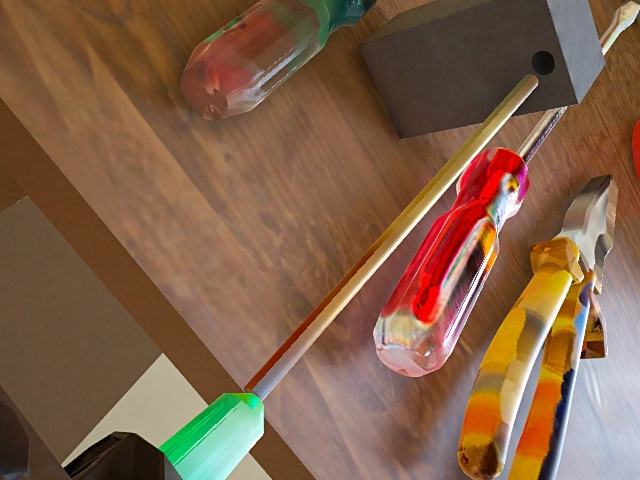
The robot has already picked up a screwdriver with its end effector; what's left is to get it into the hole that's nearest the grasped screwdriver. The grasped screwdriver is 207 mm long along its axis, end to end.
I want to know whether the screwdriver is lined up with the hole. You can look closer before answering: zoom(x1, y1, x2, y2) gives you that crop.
zoom(480, 20, 580, 120)
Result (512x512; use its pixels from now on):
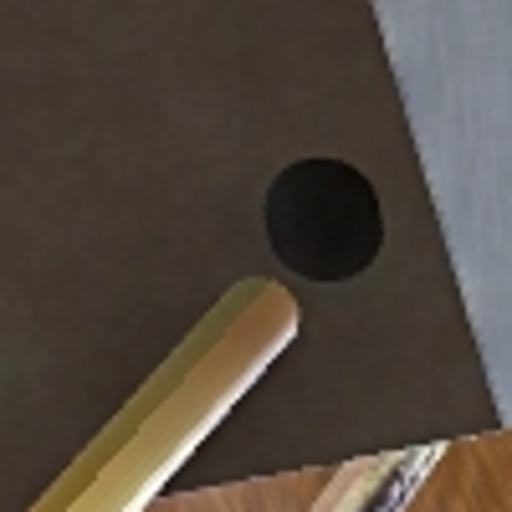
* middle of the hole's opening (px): (323, 220)
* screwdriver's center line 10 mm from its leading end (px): (186, 387)
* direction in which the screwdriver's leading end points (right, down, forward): [0.61, -0.57, 0.55]
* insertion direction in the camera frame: [0.53, -0.57, 0.63]
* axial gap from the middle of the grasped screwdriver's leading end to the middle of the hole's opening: 11.2 mm
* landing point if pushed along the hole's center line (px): (326, 230)
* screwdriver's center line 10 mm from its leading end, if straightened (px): (205, 384)
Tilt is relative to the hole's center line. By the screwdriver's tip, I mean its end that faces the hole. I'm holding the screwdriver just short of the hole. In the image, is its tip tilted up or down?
Up
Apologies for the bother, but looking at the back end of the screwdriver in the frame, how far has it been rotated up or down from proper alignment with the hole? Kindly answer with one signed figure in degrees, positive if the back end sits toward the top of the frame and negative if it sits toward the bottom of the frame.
-3°
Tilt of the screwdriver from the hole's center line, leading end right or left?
right
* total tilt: 7°
